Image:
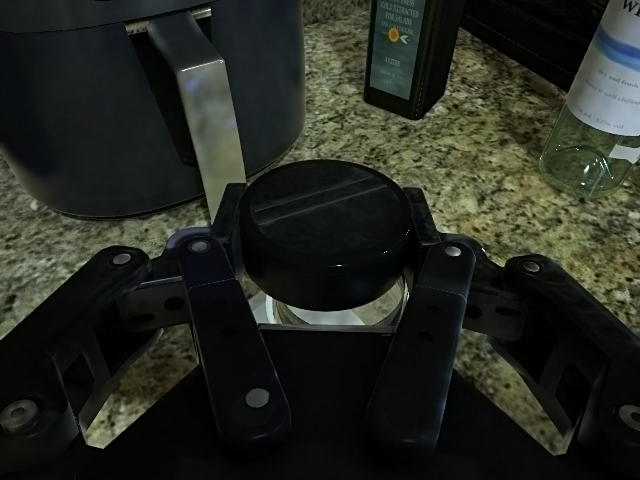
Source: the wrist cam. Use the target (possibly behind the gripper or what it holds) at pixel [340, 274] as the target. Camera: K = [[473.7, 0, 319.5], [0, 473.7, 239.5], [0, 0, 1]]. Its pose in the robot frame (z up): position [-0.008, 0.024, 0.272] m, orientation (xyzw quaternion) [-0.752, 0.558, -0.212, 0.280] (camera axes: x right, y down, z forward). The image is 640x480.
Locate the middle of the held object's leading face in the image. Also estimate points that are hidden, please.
(323, 250)
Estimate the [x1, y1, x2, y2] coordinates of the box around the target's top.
[272, 224, 409, 334]
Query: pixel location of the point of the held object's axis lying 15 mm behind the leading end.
(325, 215)
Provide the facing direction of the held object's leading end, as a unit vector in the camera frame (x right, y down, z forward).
[-0.02, 0.75, 0.66]
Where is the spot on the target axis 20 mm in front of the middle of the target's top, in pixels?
(342, 237)
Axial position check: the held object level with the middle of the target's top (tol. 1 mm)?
No
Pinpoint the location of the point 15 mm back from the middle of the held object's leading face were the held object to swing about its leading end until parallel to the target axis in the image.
(324, 219)
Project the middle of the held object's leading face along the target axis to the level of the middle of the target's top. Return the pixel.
(323, 272)
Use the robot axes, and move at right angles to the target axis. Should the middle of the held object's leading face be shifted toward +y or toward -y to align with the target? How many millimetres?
-y, 6.1 mm
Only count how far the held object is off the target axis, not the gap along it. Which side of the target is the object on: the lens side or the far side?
the far side
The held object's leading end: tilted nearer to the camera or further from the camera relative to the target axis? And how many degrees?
Nearer, 7°
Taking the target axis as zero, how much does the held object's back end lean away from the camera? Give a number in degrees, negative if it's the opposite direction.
+7
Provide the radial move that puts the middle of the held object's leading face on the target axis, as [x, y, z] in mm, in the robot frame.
[0.8, -6.1, 0.0]
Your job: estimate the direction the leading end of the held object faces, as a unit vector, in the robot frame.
[-0.13, -0.02, -0.99]
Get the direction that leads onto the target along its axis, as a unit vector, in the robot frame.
[0.00, 0.00, -1.00]
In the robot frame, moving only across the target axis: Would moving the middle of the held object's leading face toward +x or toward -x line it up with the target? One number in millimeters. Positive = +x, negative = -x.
+0.8
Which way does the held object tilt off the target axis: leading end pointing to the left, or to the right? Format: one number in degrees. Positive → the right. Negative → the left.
0
